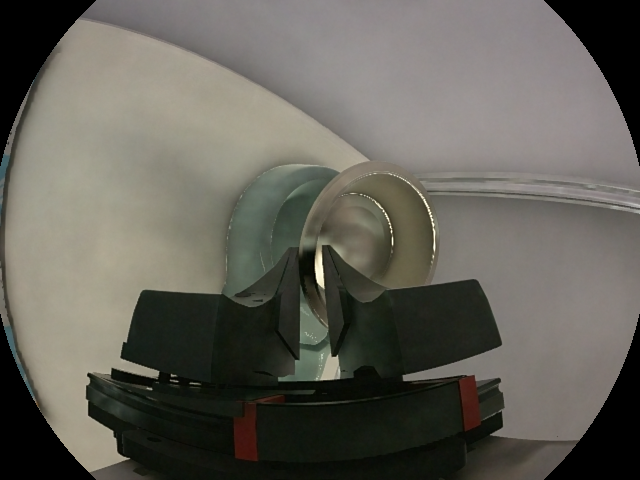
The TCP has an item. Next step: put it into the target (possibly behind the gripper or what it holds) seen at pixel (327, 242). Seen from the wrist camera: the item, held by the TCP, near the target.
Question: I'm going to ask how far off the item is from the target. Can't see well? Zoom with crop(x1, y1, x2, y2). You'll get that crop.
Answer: crop(180, 160, 420, 400)
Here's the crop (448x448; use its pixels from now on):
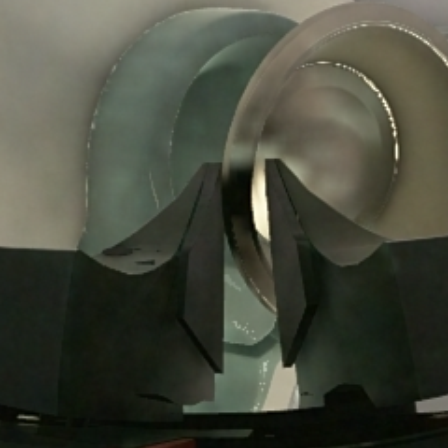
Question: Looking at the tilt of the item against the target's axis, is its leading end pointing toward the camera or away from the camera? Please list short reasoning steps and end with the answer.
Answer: If it were straight, the item would be seen about 50° from end-on
It's seen about 35° from end-on
Its back end leans 50 - 35 = 15° toward the camera, so its leading end points away from the camera
Final answer: away
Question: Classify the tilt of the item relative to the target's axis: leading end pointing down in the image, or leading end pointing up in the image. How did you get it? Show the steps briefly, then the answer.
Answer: Leading end at (325, 162)
30 mm back along its center line: (366, 172)
If it were straight, that would be at (378, 171)
The difference has a component of 2.7 px down in the image
At about 2.42 px/mm, that's 2.7 / 2.42 = 1.1 mm
Its back end leans asin(1.1 / 30) = 2° that way, so its leading end points up in the image
Final answer: up
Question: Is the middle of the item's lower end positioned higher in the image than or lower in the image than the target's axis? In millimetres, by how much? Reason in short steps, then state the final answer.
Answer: Leading end at (325, 162), target at (276, 154)
Gap along the axis ≈ 32.9 mm
Pushed straight in, it lands at (277, 153)
Its miss has a component of 0.5 px up in the image
Scale that way ≈ 1.92 px/mm
Offset = 0.5 / 1.92 = 0.3 mm
Final answer: higher, 0.3 mm
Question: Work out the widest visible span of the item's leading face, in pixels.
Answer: 201 px
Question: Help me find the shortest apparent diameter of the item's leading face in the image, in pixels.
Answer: 164 px
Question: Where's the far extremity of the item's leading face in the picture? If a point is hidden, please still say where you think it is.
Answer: (395, 175)
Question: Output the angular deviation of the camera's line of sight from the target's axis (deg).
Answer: 43°
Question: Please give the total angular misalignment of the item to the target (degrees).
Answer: 15°
